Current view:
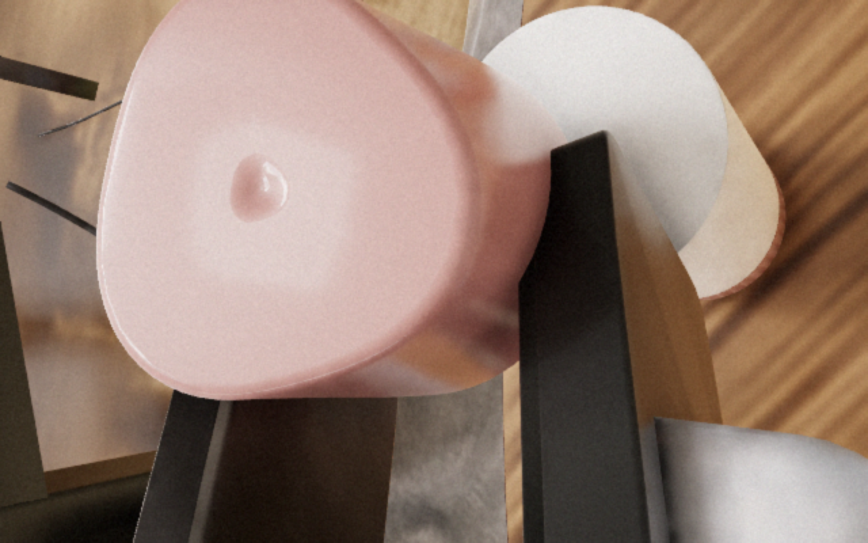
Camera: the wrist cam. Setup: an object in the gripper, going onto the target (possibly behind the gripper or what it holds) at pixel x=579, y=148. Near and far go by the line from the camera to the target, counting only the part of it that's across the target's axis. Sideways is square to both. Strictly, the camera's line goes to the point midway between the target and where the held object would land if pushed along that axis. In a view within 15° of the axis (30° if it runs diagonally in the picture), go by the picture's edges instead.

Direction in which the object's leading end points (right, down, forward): [0.39, 0.05, 0.92]
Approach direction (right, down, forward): [0.39, 0.03, 0.92]
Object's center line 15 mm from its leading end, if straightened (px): (335, 208)
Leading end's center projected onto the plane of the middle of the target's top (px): (486, 237)
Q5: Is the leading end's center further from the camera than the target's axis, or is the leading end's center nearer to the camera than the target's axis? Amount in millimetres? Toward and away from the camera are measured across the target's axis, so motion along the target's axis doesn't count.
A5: 5.7 mm further
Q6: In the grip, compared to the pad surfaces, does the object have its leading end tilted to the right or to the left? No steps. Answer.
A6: Left
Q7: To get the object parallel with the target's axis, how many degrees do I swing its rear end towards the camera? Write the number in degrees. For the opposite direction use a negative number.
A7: 0.7
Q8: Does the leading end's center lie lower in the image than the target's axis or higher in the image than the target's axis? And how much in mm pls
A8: 10.9 mm lower
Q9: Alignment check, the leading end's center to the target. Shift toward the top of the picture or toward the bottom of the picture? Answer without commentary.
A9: Up
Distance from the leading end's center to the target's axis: 12.3 mm
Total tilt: 0.9°
